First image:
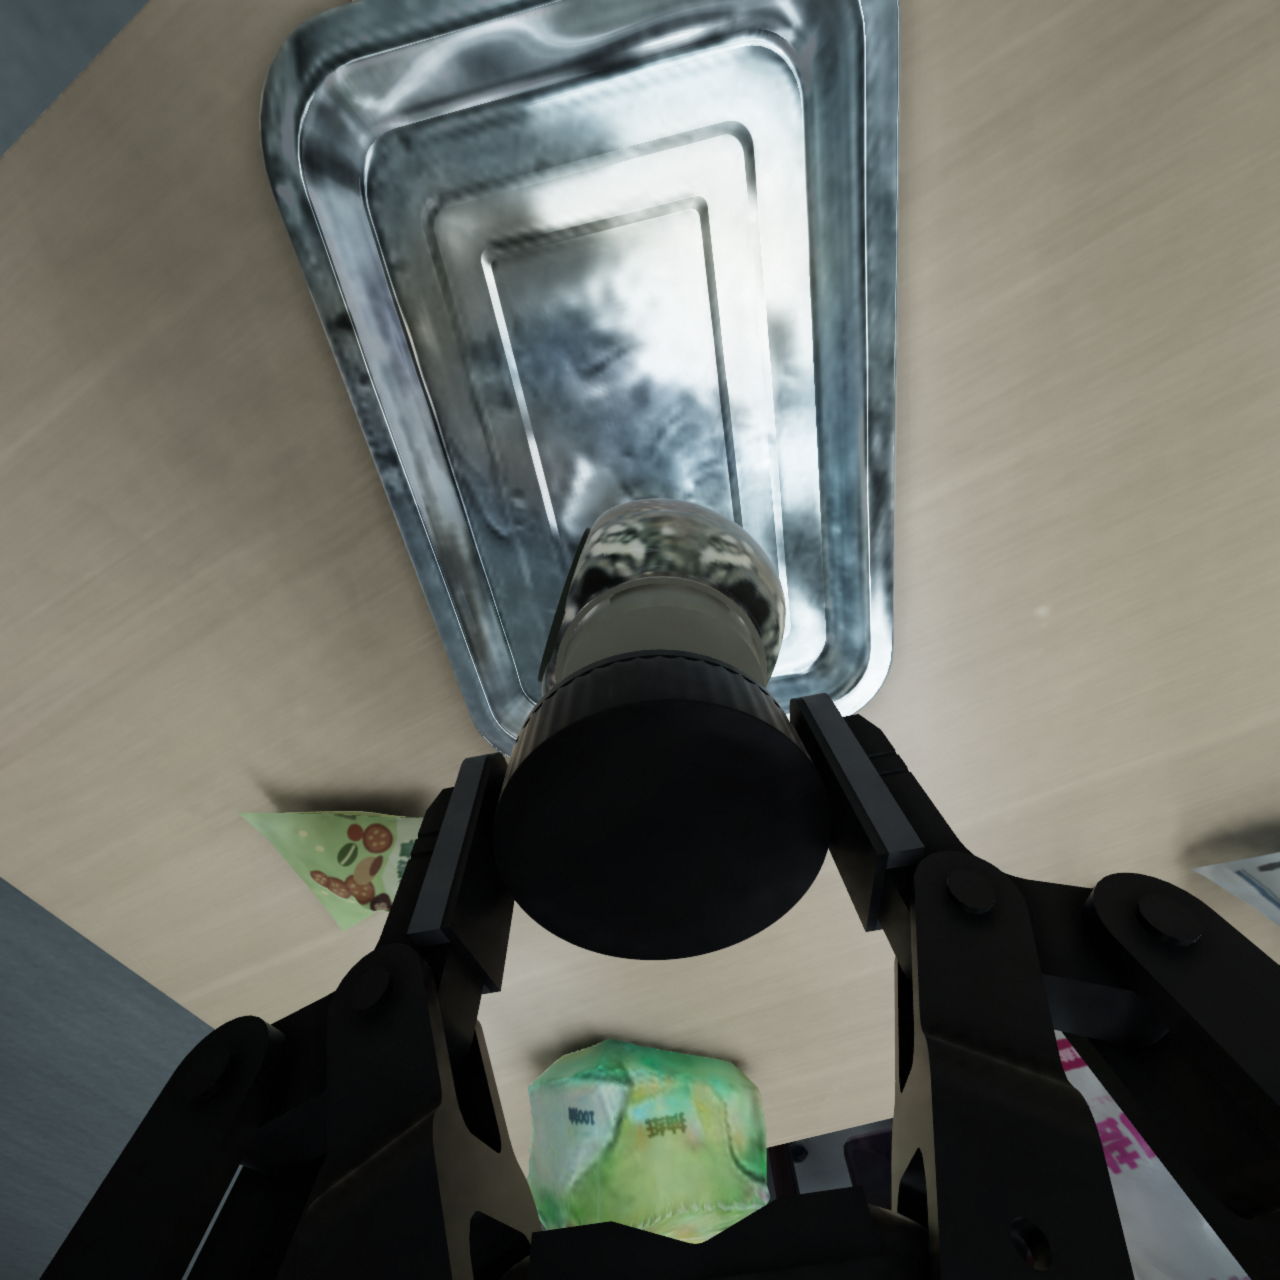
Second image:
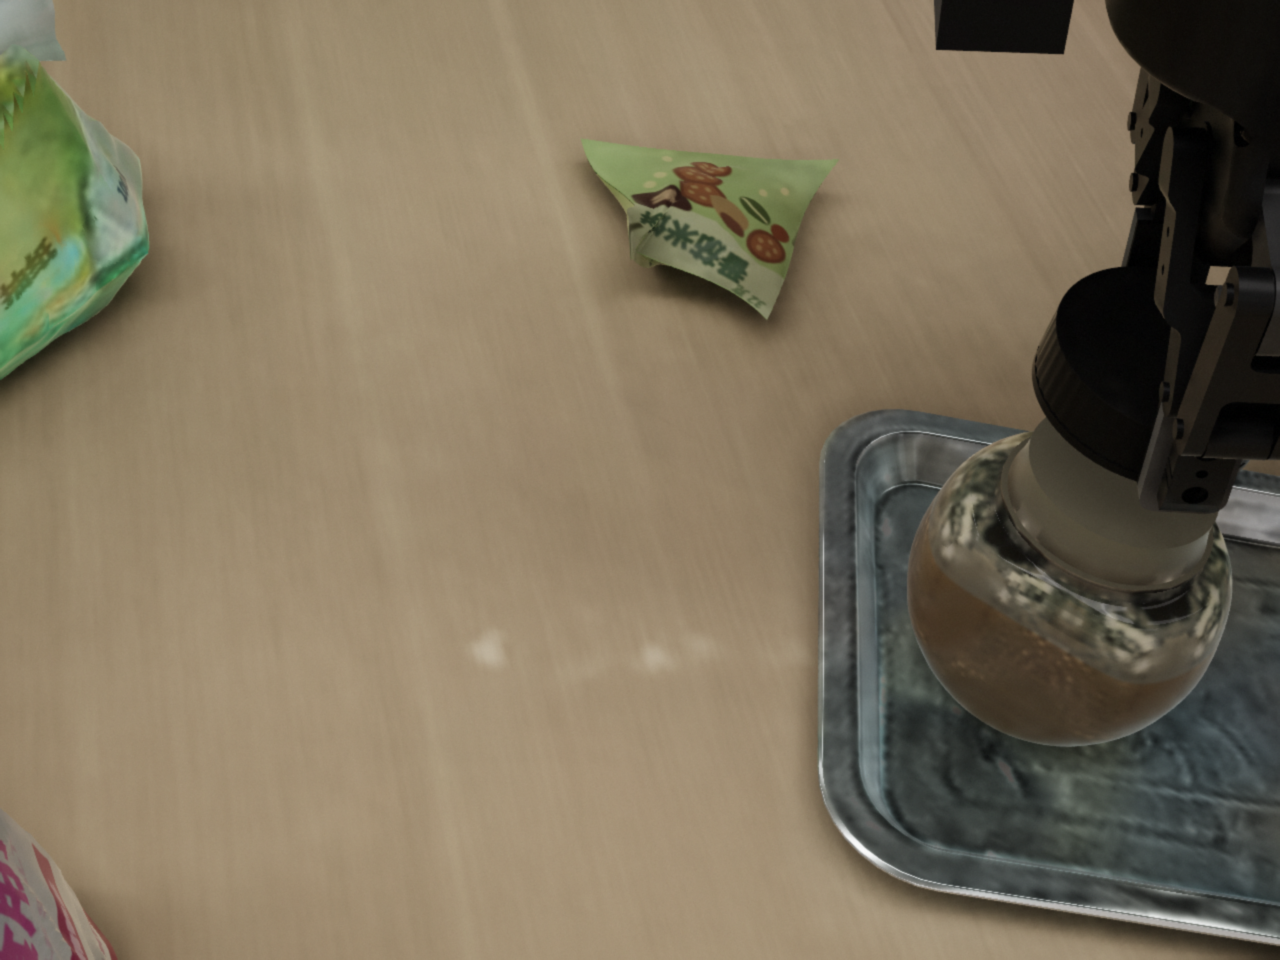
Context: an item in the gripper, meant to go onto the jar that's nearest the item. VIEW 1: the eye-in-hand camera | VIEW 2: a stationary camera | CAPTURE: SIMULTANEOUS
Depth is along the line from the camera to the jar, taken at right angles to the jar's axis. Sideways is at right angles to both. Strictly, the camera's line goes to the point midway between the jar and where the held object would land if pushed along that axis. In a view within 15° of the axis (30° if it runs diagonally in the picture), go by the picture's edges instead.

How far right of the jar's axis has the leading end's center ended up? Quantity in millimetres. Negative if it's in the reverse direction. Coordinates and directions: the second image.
-4.5

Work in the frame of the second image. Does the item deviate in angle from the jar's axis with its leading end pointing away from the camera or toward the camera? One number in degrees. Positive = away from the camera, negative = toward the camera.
3

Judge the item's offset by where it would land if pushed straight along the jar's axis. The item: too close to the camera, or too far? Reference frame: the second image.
Too far
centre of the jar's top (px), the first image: (662, 703)
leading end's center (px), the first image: (655, 779)
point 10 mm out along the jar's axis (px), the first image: (663, 723)
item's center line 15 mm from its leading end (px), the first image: (660, 829)
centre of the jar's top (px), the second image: (1124, 474)
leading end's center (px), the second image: (1145, 398)
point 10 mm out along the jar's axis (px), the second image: (1137, 449)
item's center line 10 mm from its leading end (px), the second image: (1158, 373)
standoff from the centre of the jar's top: 26.1 mm
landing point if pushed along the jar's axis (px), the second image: (1110, 464)
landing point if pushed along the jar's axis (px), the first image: (654, 716)
